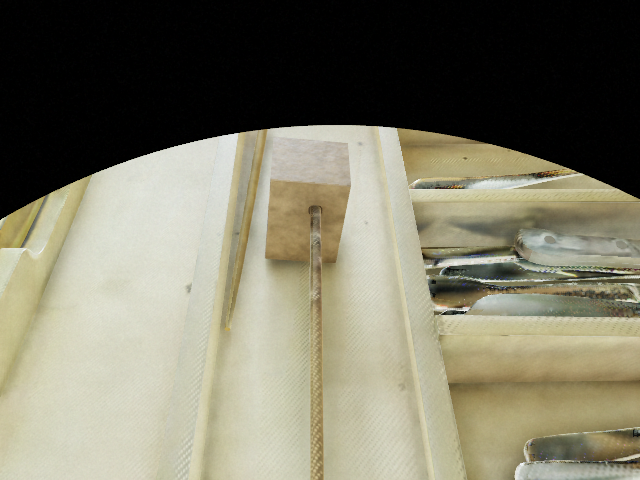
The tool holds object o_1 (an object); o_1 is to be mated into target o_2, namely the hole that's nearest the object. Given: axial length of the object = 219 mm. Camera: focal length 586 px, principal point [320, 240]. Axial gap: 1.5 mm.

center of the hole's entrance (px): [315, 210]
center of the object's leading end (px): [315, 208]
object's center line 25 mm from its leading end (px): [315, 243]
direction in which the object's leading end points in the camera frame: [-0.01, -0.69, 0.72]
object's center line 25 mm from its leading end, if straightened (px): [315, 243]
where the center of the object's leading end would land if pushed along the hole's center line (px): [315, 206]

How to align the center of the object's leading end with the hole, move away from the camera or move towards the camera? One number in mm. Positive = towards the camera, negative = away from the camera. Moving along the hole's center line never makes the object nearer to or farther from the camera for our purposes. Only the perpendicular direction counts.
-2.8

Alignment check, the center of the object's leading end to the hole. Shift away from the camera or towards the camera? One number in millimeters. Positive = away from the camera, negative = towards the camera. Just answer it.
2.8

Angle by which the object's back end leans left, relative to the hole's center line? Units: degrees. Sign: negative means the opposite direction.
0

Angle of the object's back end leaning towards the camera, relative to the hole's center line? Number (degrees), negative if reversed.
1
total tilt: 1°
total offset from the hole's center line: 2.8 mm
